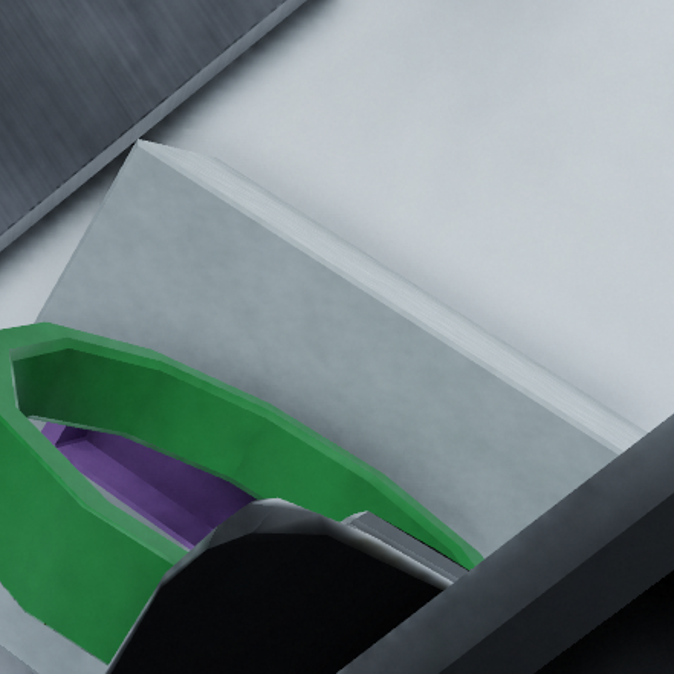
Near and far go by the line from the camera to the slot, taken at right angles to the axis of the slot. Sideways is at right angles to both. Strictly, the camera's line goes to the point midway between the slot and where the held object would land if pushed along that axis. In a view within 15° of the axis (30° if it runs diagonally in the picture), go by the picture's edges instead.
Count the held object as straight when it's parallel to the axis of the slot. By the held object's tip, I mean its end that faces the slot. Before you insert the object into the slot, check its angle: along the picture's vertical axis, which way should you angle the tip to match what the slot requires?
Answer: Down
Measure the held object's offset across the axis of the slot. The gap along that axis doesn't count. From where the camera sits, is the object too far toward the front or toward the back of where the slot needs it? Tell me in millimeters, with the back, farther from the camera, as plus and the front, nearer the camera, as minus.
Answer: -15.1 mm
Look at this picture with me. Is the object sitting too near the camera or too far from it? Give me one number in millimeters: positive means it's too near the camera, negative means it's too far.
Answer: +15.1 mm
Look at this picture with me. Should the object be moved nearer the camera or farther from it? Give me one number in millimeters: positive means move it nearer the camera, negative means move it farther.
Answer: -15.1 mm
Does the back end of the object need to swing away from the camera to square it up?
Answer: Yes
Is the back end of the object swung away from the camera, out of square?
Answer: No
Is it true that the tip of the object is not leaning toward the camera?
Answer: Yes
